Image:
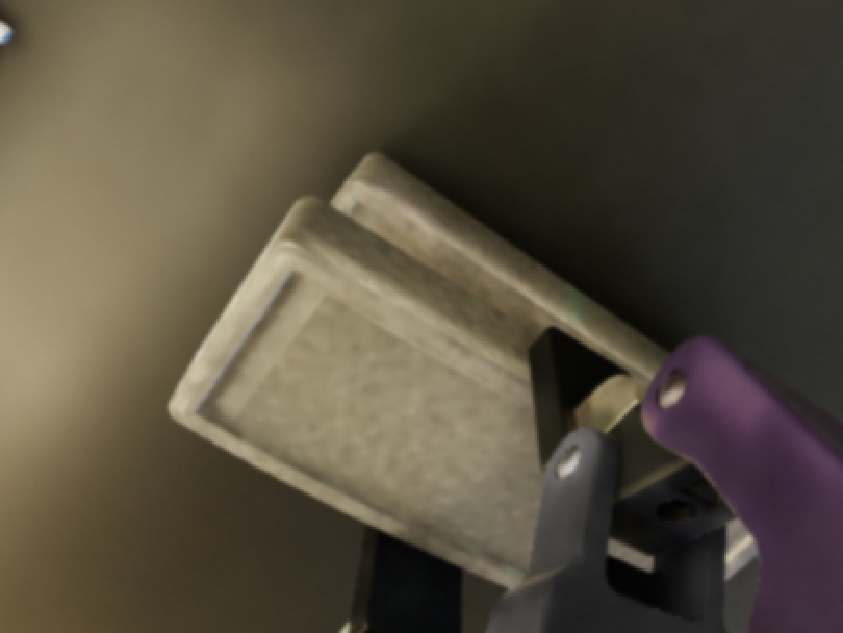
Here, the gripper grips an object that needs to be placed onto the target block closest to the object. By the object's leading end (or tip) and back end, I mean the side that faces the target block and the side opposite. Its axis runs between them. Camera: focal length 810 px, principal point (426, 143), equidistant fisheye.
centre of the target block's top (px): (505, 382)
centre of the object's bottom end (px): (492, 412)
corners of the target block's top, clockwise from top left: (350, 173), (743, 438), (623, 535), (255, 308)
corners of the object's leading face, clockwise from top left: (309, 189), (748, 452), (625, 563), (205, 346)
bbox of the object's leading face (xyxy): [205, 189, 748, 563]
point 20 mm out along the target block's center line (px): (498, 431)
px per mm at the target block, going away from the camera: 3.1
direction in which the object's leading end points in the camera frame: [0.02, -0.32, 0.95]

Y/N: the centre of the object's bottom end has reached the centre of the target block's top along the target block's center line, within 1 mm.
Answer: no
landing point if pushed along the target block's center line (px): (501, 350)

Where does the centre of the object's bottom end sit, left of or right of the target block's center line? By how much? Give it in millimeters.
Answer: 1.9 mm left

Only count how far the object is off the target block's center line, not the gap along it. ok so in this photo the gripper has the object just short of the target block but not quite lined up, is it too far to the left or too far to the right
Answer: too far to the left

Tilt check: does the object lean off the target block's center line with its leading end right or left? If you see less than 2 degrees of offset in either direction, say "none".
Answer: left

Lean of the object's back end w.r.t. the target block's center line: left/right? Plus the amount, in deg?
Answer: 7 degrees right

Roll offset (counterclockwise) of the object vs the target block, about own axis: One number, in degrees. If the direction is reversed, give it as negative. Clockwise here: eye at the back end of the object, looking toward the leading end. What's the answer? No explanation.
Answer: 0

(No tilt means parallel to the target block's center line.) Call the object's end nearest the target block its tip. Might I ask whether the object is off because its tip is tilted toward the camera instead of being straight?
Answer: No

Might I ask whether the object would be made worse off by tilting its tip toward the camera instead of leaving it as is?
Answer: No

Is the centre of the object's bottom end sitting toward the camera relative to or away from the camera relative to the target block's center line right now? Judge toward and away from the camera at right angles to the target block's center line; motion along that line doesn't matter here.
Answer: toward

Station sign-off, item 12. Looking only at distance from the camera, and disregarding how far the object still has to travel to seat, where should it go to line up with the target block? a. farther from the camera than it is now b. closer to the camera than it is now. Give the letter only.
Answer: a
